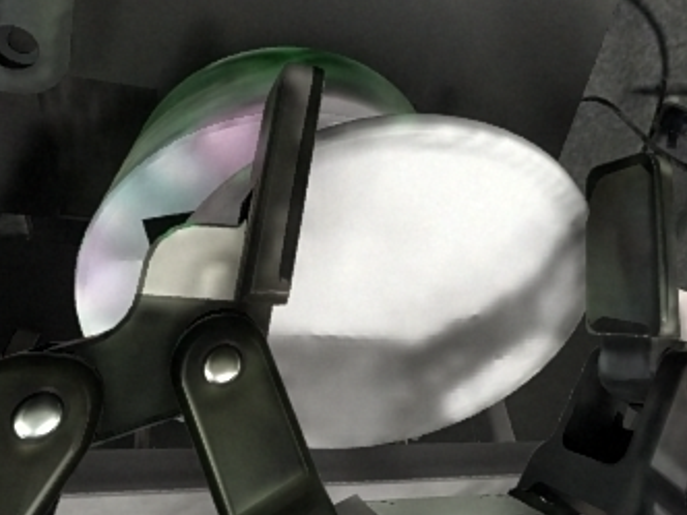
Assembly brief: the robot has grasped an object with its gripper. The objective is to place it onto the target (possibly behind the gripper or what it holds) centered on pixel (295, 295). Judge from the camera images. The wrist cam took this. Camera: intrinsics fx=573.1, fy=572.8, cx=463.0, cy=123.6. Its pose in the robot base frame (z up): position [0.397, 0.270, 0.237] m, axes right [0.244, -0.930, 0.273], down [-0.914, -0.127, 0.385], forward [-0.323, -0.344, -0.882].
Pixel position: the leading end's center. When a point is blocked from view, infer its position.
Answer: x=394, y=294
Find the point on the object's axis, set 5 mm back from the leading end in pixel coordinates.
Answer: x=397, y=310
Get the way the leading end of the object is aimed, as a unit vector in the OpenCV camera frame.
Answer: [-0.25, -0.50, 0.83]
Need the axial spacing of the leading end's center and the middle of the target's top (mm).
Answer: 10.6 mm
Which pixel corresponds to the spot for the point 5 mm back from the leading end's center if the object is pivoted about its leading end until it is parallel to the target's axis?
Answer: x=397, y=308
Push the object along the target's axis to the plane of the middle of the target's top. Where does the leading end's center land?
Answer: x=387, y=268
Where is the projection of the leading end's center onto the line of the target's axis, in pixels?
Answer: x=296, y=324
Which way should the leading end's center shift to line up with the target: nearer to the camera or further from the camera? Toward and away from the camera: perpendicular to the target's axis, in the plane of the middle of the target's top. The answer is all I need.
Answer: Further
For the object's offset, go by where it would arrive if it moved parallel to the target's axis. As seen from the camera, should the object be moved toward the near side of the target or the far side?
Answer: far
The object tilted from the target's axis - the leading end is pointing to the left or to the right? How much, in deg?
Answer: Right, 1°
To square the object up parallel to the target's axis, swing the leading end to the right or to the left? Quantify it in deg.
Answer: Left, 1°
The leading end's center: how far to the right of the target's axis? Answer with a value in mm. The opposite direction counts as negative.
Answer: 23.7
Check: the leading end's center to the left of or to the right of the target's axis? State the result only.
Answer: Right
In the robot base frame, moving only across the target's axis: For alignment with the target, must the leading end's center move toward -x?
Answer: Yes
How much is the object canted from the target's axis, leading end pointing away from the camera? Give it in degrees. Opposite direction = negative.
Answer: -7
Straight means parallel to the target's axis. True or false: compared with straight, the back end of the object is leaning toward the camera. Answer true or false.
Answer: false
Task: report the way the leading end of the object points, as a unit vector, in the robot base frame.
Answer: [0.13, 0.02, -0.99]
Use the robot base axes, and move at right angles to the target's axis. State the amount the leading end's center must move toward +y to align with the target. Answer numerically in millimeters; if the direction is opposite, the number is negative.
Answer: 22.0
